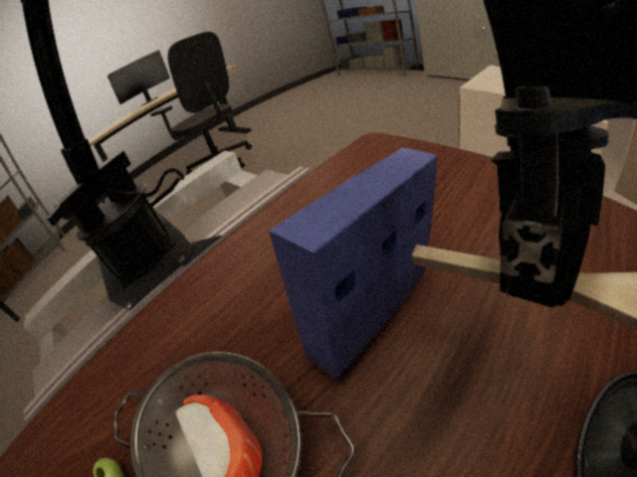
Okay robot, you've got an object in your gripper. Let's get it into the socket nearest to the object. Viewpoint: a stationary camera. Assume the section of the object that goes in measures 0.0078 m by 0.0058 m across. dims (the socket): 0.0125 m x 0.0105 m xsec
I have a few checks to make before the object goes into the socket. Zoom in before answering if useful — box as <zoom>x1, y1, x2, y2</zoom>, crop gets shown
<zoom>350, 190, 490, 330</zoom>
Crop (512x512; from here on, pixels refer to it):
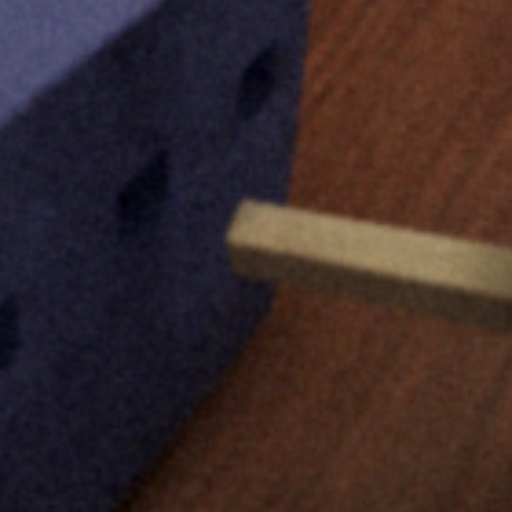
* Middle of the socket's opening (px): (144, 199)
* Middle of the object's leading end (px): (233, 235)
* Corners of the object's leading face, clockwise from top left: (241, 198), (250, 232), (223, 272), (214, 238)
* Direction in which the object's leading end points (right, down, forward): [-0.68, -0.12, 0.72]
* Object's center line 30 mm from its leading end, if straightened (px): (461, 329)
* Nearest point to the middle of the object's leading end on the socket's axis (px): (233, 235)
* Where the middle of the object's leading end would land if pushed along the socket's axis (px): (143, 199)
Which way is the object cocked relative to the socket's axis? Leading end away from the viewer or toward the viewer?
Away
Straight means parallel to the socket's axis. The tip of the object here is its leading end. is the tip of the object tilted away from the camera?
yes
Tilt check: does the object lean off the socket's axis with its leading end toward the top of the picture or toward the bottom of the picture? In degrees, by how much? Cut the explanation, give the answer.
Down, 10.4 degrees
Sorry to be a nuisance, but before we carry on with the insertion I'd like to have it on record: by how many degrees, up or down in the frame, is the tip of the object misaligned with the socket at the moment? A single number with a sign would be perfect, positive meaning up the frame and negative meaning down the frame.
-10.4°
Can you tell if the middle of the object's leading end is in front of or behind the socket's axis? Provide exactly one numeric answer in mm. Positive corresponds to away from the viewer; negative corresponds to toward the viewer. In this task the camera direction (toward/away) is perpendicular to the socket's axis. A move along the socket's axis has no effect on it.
0
